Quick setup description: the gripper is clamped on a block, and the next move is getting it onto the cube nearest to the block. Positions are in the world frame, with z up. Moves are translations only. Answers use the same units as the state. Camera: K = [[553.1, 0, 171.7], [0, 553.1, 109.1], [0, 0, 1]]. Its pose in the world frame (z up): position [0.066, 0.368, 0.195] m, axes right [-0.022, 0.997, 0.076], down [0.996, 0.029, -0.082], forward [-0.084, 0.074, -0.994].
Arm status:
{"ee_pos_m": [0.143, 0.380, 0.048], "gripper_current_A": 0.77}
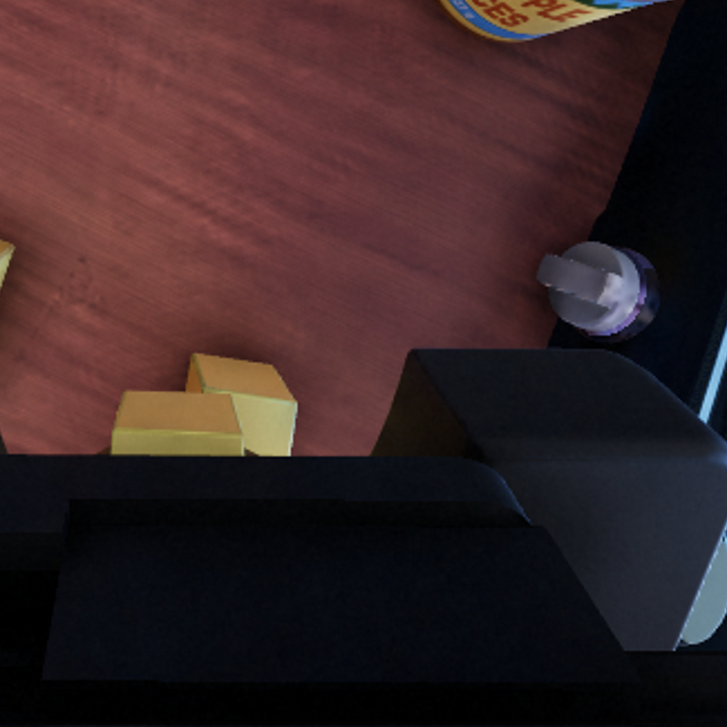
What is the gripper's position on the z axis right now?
0.048 m
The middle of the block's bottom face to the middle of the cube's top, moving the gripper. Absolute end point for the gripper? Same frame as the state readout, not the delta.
[0.147, 0.400, 0.040]
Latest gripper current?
0.77 A
